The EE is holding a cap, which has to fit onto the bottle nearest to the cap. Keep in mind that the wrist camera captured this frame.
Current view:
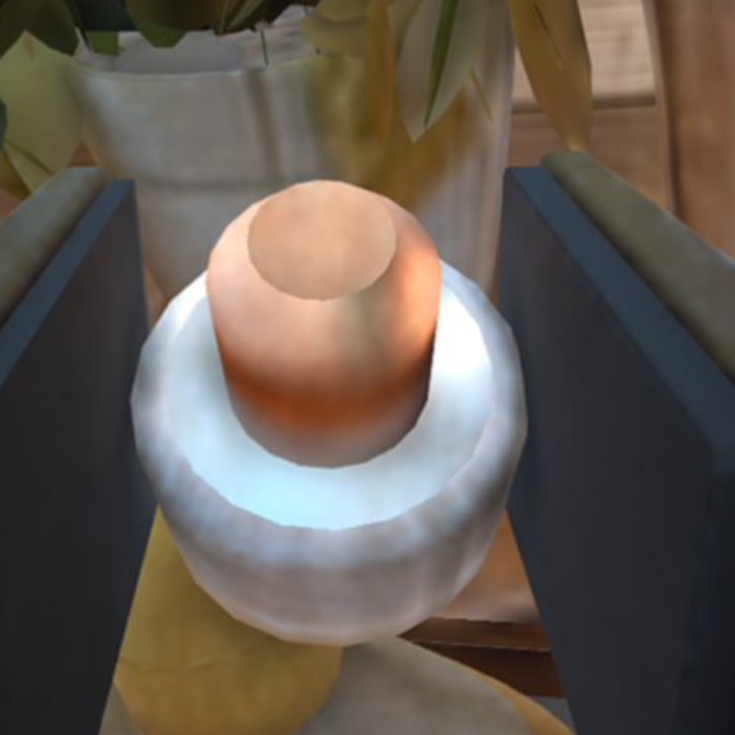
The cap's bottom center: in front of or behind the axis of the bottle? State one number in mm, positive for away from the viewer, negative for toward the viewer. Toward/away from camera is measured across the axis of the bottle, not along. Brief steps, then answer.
Bottom at (333, 480), bottle at (198, 567)
Gap along the axis ≈ 11.6 mm
Pushed straight on, it lands at (351, 565)
Its miss has a component of 42.4 px toward the viewer
Scale that way ≈ 7.2 px/mm
Offset = 42.4 / 7.2 = 5.9 mm
So: -5.9
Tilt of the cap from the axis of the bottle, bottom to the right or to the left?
left
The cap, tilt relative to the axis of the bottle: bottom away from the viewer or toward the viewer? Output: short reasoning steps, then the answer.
If it were straight, the cap would be seen about 48° from end-on
It's seen about 25° from end-on
Its back end leans 48 - 25 = 23° toward the viewer, so its bottom points away from the viewer
So: away
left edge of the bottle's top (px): (79, 603)
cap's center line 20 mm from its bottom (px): (327, 370)
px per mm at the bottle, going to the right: 9.8
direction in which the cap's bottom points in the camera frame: [0.04, 0.47, 0.88]
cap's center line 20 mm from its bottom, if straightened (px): (293, 300)
